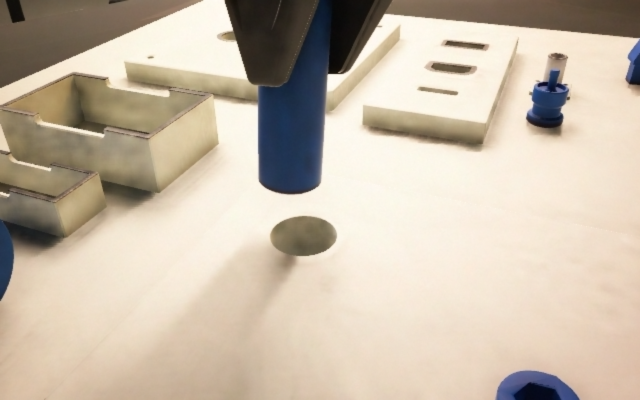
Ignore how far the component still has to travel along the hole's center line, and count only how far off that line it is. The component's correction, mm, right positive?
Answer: 2.9 mm
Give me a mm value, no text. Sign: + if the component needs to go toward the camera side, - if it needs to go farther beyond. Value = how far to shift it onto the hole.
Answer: 3.9
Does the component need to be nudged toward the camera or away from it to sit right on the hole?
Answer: Toward it
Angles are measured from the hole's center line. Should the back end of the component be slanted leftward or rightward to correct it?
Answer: It should be slanted leftward.
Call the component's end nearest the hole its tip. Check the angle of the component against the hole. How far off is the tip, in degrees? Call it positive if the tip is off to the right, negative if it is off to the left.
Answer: -4°
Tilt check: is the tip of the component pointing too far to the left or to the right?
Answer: left
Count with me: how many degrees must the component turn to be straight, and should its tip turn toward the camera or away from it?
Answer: 3 degrees, away from the camera.
